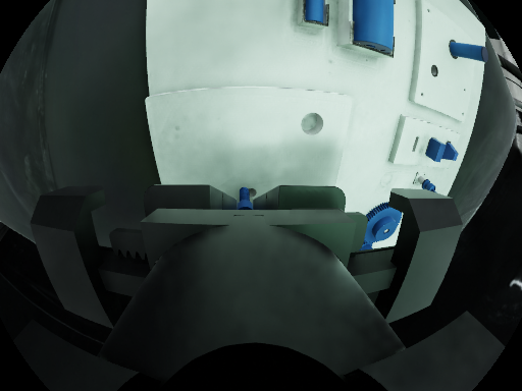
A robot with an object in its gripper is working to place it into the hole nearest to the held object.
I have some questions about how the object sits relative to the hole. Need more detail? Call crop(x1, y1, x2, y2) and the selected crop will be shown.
crop(180, 130, 290, 240)
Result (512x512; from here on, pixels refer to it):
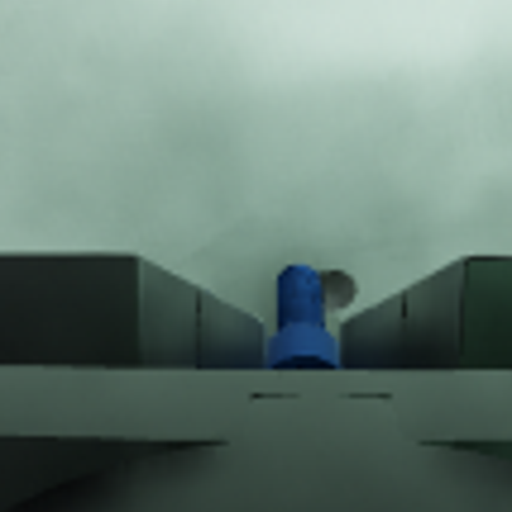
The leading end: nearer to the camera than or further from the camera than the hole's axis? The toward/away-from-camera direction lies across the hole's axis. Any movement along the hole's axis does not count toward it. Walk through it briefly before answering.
Leading end at (298, 282), hole at (331, 291)
Gap along the axis ≈ 1.5 mm
Pushed straight in, it lands at (298, 278)
Its miss has a component of 15.3 px nearer to the camera
Scale that way ≈ 4.7 px/mm
Offset = 15.3 / 4.7 = 3.3 mm
Answer: nearer
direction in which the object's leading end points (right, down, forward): [-0.09, -0.58, 0.81]
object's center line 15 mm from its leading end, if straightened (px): (300, 333)
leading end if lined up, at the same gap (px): (331, 296)
